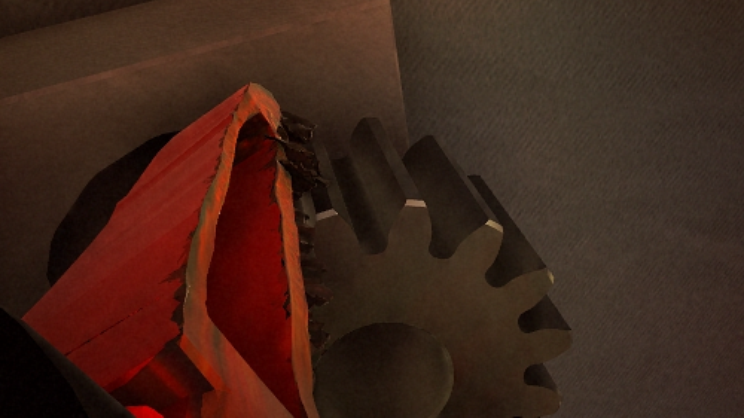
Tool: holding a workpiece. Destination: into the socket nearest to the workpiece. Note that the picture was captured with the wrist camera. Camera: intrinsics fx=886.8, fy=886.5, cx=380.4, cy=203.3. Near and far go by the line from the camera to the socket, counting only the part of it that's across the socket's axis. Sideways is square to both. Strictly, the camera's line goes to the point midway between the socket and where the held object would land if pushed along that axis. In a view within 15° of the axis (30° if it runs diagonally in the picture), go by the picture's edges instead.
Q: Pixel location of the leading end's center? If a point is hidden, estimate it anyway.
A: [346, 269]
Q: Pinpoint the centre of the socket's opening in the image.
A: [215, 275]
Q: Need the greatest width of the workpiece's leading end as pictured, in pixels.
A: 324 px
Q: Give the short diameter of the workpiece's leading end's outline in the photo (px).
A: 281 px
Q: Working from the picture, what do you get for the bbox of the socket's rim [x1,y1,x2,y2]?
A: [45, 122, 364, 407]
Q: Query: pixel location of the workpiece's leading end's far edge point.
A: [408, 384]
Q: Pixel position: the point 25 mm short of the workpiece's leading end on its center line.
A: [381, 383]
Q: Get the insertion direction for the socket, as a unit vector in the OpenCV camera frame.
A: [-0.39, -0.41, 0.83]
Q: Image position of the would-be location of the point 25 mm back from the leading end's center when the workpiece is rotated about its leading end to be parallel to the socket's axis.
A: [428, 379]
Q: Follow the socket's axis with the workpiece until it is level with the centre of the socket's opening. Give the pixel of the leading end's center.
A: [320, 234]
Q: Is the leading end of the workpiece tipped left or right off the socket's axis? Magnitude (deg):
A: Right, 10.5°
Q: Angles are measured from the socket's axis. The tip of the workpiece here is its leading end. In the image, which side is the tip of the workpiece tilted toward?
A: Right
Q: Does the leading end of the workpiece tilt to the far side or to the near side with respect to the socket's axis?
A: Far side
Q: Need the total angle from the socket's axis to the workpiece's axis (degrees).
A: 12.3°
